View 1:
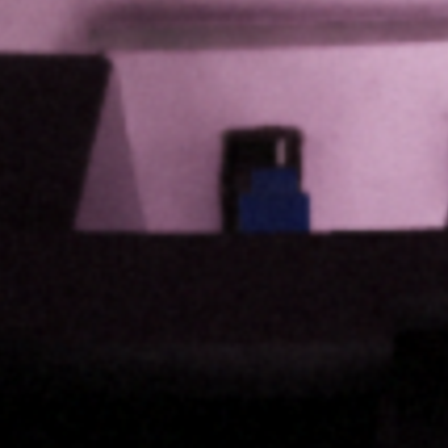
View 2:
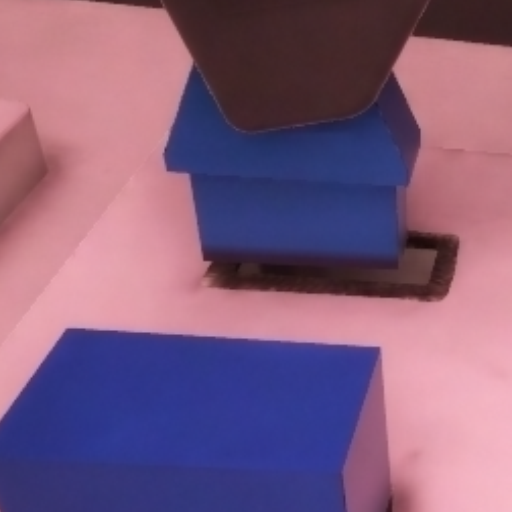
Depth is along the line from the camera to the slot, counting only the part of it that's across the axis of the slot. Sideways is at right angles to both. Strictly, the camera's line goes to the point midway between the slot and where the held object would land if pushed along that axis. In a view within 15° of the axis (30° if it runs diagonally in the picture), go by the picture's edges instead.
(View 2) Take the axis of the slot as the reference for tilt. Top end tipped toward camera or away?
away
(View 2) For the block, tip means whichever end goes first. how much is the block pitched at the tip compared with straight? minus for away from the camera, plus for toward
+5°
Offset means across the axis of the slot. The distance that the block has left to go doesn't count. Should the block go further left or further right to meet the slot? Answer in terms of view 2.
right
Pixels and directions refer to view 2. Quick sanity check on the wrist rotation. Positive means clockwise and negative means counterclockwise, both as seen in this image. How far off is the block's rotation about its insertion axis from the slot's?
-3°
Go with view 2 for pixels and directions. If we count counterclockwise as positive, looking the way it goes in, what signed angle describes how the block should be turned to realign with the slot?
-3°
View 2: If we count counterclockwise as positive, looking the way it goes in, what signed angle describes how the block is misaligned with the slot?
3°
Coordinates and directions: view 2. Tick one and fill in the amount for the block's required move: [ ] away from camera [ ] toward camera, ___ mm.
Away from camera, 1.3 mm
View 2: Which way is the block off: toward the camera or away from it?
Toward the camera, 1.3 mm.
